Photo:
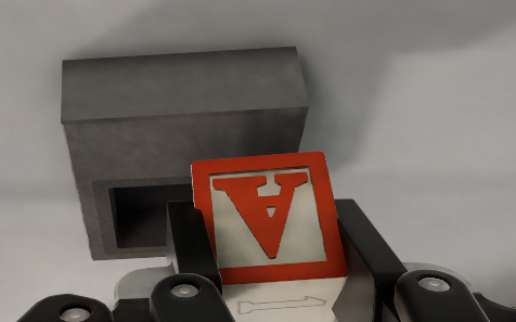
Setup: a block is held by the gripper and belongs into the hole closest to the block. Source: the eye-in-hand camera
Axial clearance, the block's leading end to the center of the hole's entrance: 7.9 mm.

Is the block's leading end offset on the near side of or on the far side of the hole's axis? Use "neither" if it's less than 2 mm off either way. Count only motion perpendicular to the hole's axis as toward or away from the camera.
Near side

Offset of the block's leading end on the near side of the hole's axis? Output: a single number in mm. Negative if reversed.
+26

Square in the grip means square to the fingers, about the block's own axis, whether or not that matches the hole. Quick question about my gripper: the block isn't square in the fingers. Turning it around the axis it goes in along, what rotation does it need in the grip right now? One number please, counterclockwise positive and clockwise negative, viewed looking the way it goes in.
-7°

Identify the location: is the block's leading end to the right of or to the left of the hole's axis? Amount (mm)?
21 mm right

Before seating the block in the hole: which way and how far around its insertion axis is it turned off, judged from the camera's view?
counterclockwise 4°

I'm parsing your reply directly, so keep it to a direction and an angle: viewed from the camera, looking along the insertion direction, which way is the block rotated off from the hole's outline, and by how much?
counterclockwise 4°
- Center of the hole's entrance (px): (177, 217)
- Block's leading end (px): (256, 187)
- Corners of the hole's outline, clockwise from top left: (108, 188), (245, 180), (237, 242), (117, 248)
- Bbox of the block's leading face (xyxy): [190, 148, 324, 221]
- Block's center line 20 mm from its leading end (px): (267, 265)
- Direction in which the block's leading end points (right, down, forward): [-0.03, -0.81, 0.59]
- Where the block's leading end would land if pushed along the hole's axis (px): (251, 159)
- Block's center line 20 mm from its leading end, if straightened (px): (268, 265)
